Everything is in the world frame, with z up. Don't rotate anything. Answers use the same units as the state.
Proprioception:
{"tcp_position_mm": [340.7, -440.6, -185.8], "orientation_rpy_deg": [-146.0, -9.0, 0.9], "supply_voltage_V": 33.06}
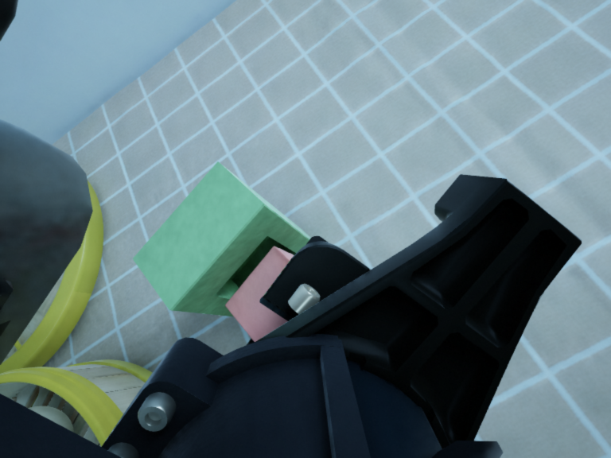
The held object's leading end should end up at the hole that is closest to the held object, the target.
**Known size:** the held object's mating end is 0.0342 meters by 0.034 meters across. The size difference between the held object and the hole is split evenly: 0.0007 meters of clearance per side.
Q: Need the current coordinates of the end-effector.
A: [340.7, -440.6, -185.8]
